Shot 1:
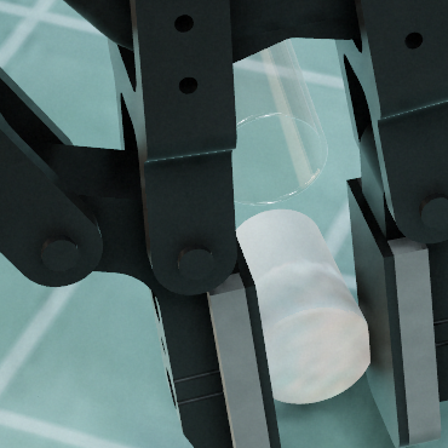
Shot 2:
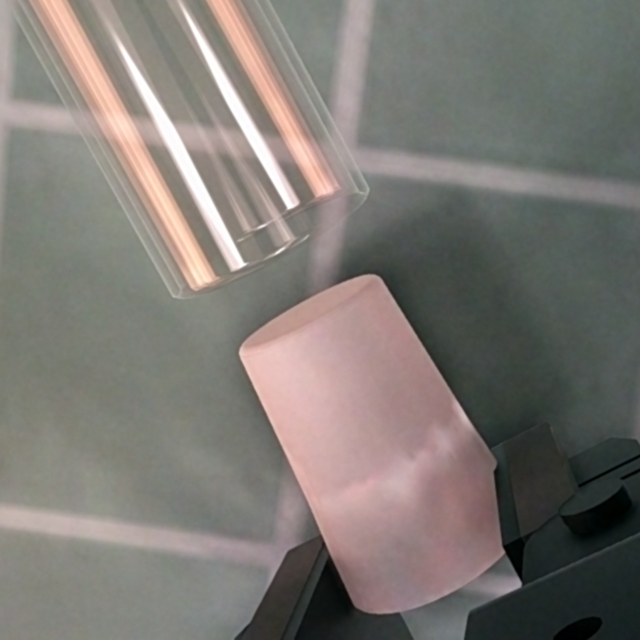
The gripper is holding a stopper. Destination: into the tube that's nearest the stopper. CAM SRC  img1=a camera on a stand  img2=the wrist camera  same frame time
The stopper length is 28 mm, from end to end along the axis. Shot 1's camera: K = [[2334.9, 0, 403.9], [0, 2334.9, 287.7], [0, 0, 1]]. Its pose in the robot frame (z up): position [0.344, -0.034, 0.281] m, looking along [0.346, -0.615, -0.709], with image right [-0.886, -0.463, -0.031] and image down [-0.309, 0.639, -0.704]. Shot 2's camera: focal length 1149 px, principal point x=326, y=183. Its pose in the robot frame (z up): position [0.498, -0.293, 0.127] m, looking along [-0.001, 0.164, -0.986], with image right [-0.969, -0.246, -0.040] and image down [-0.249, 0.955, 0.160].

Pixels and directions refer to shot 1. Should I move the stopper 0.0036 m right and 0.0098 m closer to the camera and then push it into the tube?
No. Tilt the stopper's rear end 4° farther from the camera, pivoting on its leading end. Then make that move, and slide it straight in.
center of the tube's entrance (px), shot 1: x=268, y=160
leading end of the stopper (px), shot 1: x=273, y=245
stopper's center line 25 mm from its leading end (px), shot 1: x=308, y=345
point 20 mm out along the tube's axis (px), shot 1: x=295, y=242
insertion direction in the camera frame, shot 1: [-0.25, -0.68, 0.69]
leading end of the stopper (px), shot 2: x=307, y=310
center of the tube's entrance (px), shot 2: x=271, y=242
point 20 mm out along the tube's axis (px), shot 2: x=376, y=433
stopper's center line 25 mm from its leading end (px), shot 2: x=425, y=528
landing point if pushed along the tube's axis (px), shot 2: x=263, y=229
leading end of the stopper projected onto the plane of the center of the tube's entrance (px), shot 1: x=261, y=208
